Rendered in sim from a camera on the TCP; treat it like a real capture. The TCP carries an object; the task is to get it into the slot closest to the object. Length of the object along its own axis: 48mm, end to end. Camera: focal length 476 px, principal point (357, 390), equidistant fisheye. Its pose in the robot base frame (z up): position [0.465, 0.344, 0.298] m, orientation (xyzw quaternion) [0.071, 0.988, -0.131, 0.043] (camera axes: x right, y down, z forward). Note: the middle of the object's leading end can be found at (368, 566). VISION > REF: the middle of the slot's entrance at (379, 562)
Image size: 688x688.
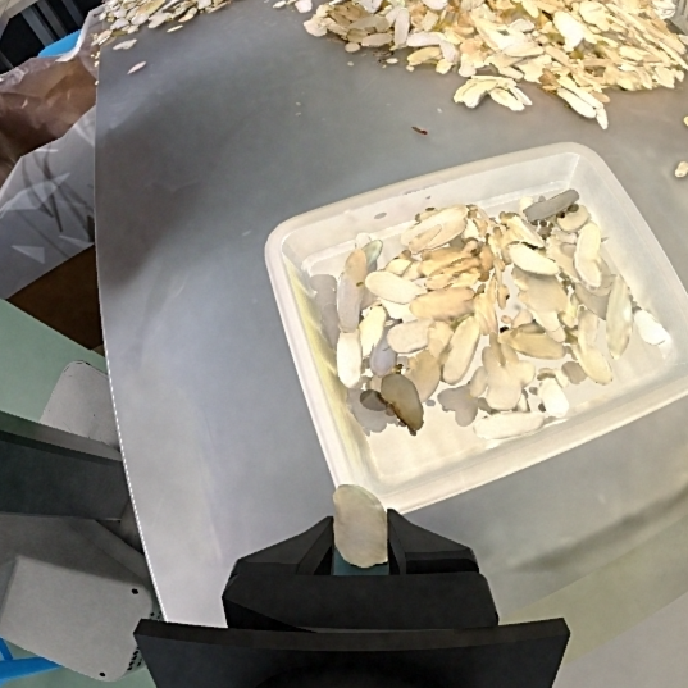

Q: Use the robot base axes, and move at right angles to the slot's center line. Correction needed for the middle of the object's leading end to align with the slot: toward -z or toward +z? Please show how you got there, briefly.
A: Move to the right ≈ 5.4 mm, along [-0.99, -0.05, -0.09]
Move further from the camera ≈ 2.4 mm, along [0.10, -0.48, -0.87]
z: 5.4 × -0.09 + 2.4 × -0.87 = -2.6 mm
Answer: -z

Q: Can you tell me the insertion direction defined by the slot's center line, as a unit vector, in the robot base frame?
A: [0.00, 0.87, -0.49]

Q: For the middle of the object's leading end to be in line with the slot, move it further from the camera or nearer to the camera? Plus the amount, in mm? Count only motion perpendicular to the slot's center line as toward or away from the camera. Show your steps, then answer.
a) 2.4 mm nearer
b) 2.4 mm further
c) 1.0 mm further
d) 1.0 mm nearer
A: Leading end at (368, 566), slot at (379, 562)
Gap along the axis ≈ 0.9 mm
Pushed straight in, it lands at (368, 567)
Its miss has a component of 2.9 px nearer to the camera
Scale that way ≈ 1.23 px/mm
Offset = 2.9 / 1.23 = 2.4 mm
Answer: b

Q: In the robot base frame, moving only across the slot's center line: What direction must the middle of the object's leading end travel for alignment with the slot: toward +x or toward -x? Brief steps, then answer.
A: Move to the right ≈ 5.4 mm, along [-0.99, -0.05, -0.09]
Move further from the camera ≈ 2.4 mm, along [0.10, -0.48, -0.87]
x: 5.4 × -0.99 + 2.4 × 0.1 = -5.1 mm
Answer: -x

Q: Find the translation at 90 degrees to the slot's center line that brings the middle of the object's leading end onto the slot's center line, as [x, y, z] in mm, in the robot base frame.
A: [-5.1, -1.4, -2.5]

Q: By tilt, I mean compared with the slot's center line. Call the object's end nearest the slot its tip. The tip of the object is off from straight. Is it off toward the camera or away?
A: away

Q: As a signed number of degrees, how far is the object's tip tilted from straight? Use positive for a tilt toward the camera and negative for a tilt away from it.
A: -12°
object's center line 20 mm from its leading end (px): (361, 534)
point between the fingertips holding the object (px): (360, 525)
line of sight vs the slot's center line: 56°
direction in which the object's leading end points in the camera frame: [0.15, 0.89, 0.43]
